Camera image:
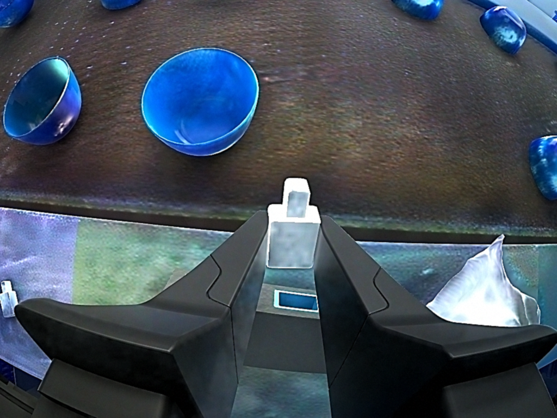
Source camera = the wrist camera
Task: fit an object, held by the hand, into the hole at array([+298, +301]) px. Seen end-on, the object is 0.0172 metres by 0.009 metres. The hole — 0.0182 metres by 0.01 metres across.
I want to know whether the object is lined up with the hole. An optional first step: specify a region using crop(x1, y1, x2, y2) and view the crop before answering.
crop(160, 150, 410, 400)
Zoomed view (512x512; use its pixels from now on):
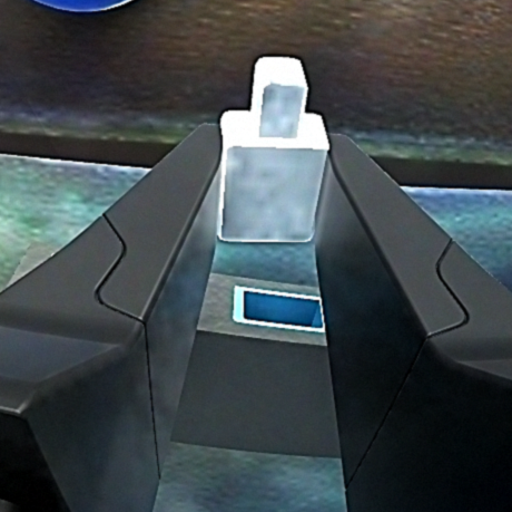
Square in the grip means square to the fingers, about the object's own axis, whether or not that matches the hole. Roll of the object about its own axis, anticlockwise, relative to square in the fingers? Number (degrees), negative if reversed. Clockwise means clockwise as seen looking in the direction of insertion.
+5
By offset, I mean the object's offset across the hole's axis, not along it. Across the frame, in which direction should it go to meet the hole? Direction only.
right
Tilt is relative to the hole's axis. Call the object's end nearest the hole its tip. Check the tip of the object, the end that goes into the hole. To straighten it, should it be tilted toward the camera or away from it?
Toward the camera
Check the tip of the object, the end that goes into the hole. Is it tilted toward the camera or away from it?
Away from it
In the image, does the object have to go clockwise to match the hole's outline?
Yes.
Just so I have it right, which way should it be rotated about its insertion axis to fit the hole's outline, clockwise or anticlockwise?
Clockwise
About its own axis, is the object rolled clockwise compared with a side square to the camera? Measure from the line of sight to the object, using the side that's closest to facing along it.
no
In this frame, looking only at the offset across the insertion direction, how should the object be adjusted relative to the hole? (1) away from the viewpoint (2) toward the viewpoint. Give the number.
1
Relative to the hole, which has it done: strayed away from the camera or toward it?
toward
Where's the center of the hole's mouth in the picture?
(282, 309)
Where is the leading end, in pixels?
(263, 226)
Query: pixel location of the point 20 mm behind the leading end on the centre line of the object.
(274, 135)
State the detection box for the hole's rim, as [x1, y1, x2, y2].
[242, 290, 323, 328]
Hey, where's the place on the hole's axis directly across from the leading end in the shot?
(312, 201)
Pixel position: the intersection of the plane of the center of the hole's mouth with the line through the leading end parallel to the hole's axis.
(237, 339)
